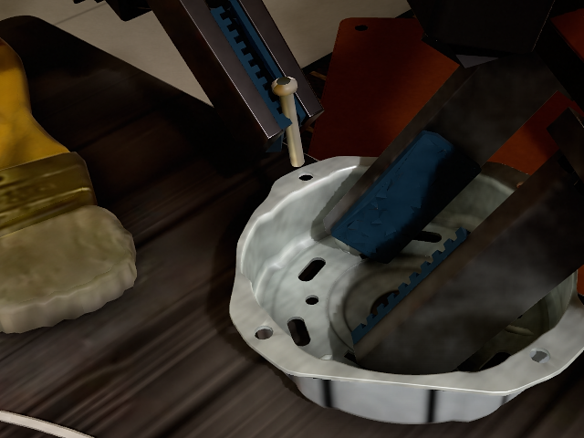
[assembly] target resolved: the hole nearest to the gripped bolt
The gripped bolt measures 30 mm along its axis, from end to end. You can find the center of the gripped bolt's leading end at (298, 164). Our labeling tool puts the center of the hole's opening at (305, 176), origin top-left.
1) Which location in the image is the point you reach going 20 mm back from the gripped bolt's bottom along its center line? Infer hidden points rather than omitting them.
(288, 110)
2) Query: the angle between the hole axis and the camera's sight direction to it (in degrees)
53.7
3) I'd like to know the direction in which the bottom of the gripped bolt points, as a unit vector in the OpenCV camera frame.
[0.14, 0.73, 0.67]
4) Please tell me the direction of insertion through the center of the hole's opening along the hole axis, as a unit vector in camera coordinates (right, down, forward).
[0.07, 0.77, 0.63]
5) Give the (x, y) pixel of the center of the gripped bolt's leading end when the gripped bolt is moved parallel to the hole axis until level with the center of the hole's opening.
(298, 171)
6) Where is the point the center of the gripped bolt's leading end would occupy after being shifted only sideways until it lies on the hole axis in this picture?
(305, 168)
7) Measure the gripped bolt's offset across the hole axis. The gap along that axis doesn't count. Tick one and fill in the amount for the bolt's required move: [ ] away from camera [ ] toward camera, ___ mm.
Toward camera, 2.6 mm
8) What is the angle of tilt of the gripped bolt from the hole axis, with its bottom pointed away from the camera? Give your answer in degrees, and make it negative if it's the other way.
3.0
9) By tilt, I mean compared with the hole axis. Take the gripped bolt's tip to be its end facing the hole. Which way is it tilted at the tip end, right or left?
right
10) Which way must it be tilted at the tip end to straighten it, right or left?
left
